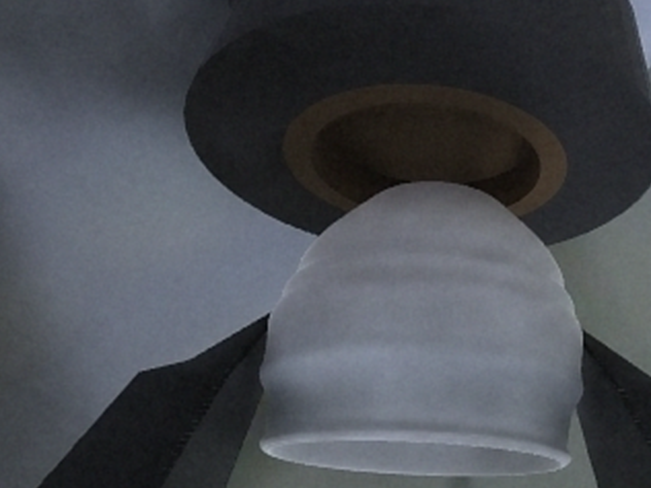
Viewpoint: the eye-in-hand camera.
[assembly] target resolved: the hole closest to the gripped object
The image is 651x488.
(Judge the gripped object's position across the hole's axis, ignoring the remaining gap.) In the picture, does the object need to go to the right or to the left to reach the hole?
It needs to go to the left.
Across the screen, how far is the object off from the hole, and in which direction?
3.8 mm to the right
